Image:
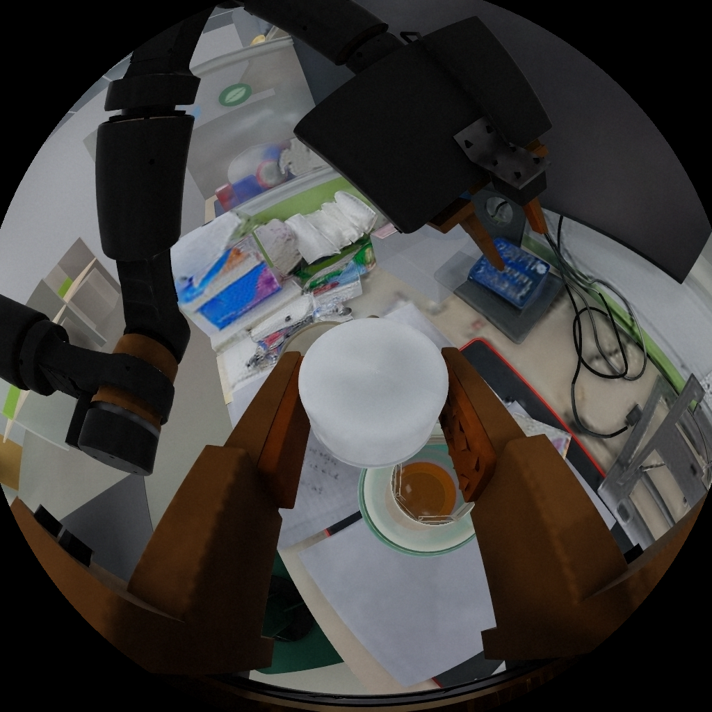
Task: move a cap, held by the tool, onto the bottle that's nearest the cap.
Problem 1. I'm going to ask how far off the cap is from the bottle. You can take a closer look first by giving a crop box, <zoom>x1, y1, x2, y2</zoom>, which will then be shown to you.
<zoom>200, 290, 510, 600</zoom>
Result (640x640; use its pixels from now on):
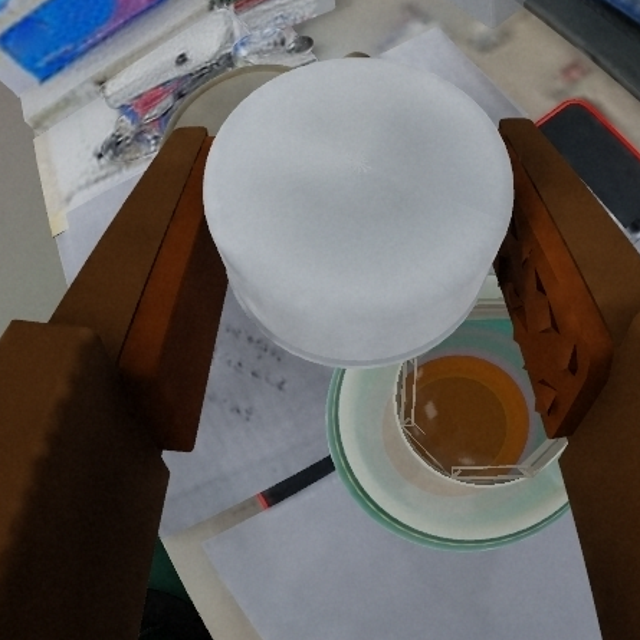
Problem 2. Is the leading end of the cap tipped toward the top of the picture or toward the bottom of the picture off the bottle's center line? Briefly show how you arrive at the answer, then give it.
Leading end at [357, 241]
10 mm back along its center line: [358, 197]
If it were straight, that would be at [343, 204]
The difference has a component of 7.1 px toward the top of the picture
At about 9.02 px/mm, that's 7.1 / 9.02 = 0.8 mm
Its back end leans asin(0.8 / 10) = 5° that way, so its leading end points toward the bottom of the picture
Final answer: down
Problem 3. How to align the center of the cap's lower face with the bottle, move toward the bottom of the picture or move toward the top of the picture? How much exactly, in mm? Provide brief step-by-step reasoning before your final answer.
Leading end at [357, 241], bottle at [496, 387]
Gap along the axis ≈ 11.3 mm
Pushed straight on, it lands at [369, 271]
Its miss has a component of 127.2 px toward the top of the picture
Scale that way ≈ 7.51 px/mm
Offset = 127.2 / 7.51 = 16.9 mm
Final answer: down, 16.9 mm
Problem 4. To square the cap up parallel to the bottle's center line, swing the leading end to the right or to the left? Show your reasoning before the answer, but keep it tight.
Leading end at [357, 241]
10 mm back along its center line: [358, 197]
If it were straight, that would be at [343, 204]
The difference has a component of 15.4 px to the right
At about 10.01 px/mm, that's 15.4 / 10.01 = 1.5 mm
Its back end leans asin(1.5 / 10) = 9° that way, so its leading end points to the left
Final answer: right
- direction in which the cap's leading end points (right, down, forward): [0.05, 0.61, 0.79]
